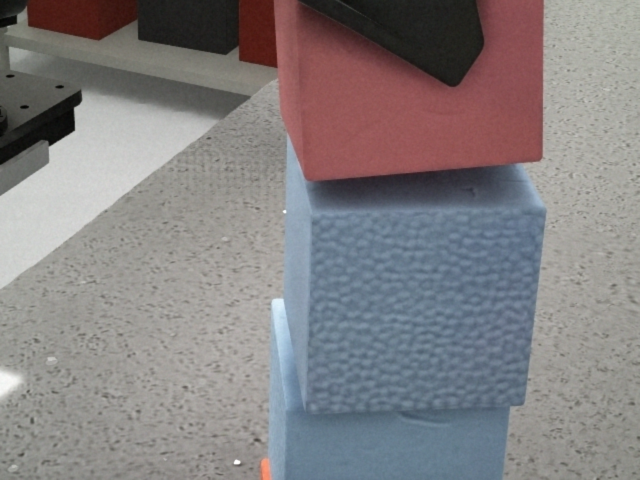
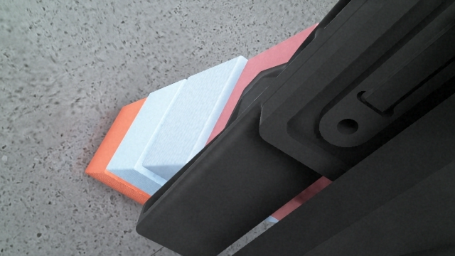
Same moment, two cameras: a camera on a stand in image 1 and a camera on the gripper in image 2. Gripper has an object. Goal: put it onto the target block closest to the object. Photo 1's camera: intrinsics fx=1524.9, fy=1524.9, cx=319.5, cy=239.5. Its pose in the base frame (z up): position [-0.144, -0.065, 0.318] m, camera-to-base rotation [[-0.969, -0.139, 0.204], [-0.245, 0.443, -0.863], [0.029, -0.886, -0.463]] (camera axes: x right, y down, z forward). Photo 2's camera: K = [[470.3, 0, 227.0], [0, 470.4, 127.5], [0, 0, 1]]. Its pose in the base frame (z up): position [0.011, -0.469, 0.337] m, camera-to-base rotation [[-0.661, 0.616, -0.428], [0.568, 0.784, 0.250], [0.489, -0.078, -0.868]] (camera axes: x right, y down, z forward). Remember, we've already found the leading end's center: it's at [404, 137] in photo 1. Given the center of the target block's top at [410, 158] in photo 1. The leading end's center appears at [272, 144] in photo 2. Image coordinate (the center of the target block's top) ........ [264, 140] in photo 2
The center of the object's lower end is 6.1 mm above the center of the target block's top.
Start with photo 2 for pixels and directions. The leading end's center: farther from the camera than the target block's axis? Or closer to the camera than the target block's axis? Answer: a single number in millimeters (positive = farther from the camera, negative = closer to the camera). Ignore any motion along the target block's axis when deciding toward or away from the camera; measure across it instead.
0

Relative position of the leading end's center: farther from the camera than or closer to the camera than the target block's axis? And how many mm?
0 mm
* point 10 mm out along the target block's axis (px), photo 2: [277, 139]

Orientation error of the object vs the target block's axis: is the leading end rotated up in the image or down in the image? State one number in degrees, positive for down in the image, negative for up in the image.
+0.8
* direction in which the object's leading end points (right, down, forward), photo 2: [-0.37, 0.08, 0.93]
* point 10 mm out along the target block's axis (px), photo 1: [412, 121]

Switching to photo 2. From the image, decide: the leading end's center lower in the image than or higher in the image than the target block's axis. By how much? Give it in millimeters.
2 mm lower

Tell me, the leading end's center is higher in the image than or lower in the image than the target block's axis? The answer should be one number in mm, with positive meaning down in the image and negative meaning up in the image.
+2
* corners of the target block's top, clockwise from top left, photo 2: [241, 53], [329, 120], [286, 225], [185, 164]
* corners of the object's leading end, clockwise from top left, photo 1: [280, 115], [489, 98], [544, 162], [305, 183]

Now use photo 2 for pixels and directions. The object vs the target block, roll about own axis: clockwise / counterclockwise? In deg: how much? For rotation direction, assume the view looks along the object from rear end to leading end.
0.8 degrees counterclockwise
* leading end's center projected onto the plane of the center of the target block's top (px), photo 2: [264, 145]
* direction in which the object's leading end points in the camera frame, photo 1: [0.05, 0.93, 0.36]
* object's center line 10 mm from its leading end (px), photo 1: [402, 98]

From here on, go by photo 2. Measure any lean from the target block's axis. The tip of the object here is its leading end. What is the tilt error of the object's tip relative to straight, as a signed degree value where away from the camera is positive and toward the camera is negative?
+7.6°

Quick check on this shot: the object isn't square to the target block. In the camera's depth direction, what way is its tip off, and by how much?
Away from the camera, 7.6°
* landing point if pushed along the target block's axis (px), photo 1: [402, 160]

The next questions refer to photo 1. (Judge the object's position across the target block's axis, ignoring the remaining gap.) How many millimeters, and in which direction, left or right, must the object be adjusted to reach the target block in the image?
2 mm, right

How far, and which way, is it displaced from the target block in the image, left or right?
2 mm left
